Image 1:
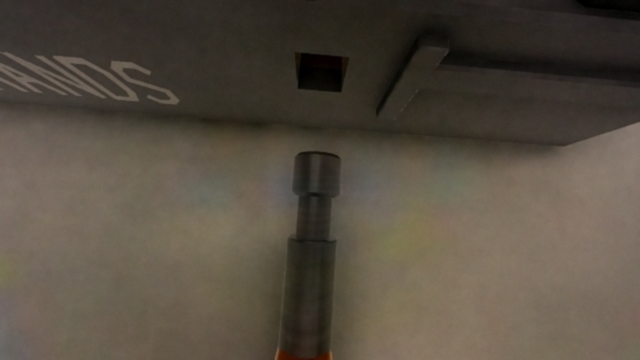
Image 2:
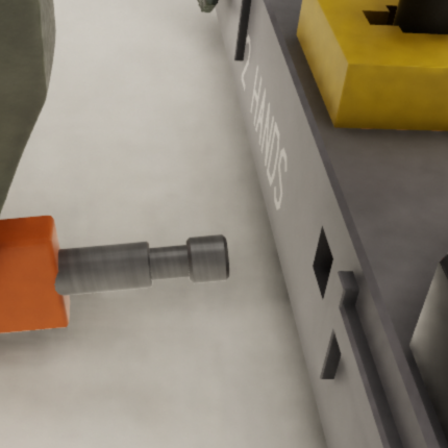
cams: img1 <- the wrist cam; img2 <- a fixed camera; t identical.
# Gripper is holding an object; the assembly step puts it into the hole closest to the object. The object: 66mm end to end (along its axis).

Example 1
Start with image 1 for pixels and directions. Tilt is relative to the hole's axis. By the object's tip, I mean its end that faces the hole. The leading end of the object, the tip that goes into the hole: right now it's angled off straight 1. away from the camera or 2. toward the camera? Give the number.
2

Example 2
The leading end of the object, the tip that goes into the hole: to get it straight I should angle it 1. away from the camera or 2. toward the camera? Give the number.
1

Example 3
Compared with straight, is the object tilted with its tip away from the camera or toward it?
It's tilted with its tip toward the camera.

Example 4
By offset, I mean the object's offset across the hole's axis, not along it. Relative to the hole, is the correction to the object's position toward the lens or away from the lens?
Away from the lens
